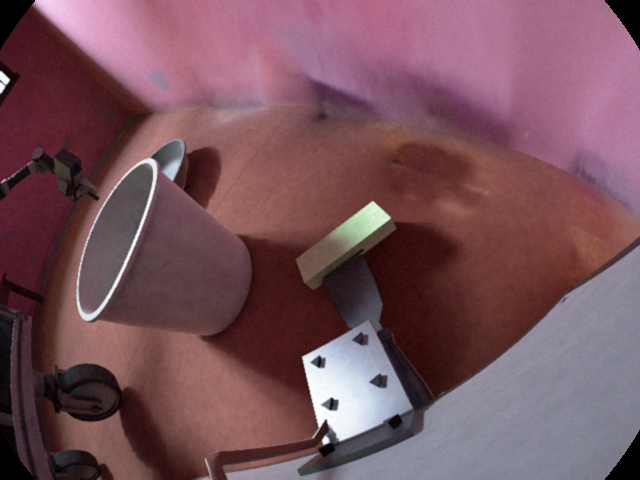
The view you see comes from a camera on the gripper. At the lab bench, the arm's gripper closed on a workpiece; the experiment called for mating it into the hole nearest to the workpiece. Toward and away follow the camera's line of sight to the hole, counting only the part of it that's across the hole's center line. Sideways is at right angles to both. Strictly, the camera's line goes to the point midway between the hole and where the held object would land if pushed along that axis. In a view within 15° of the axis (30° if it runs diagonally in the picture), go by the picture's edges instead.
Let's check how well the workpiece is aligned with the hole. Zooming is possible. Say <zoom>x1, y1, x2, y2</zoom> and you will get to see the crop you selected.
<zoom>280, 220, 400, 340</zoom>
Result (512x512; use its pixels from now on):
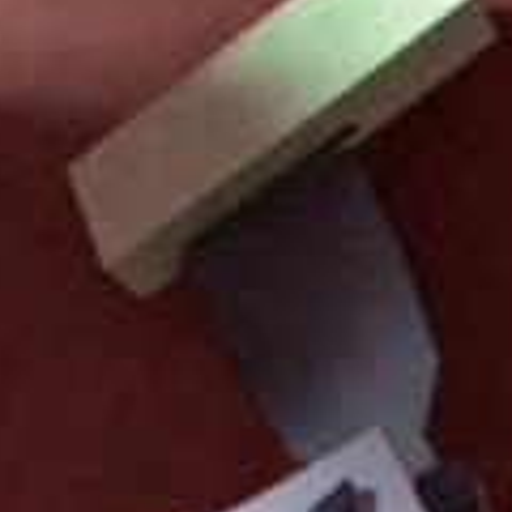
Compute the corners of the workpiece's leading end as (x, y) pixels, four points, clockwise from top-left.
(176, 262), (345, 145), (347, 147), (179, 264)
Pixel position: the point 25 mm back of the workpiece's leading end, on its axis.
(295, 271)
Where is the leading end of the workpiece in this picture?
(261, 205)
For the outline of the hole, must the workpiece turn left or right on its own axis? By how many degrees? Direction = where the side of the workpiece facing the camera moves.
1° left
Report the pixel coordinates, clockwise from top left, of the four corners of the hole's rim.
(175, 250), (353, 119), (361, 130), (185, 259)
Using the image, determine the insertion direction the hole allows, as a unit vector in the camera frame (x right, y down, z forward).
[-0.29, -0.54, 0.79]
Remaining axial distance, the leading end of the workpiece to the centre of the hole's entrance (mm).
4.8 mm
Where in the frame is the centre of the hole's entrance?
(268, 191)
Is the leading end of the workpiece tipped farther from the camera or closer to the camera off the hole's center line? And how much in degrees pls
5° farther
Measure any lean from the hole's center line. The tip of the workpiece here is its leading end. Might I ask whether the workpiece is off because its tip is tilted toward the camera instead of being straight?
No
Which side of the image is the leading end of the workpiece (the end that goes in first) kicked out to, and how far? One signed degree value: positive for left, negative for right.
-2°
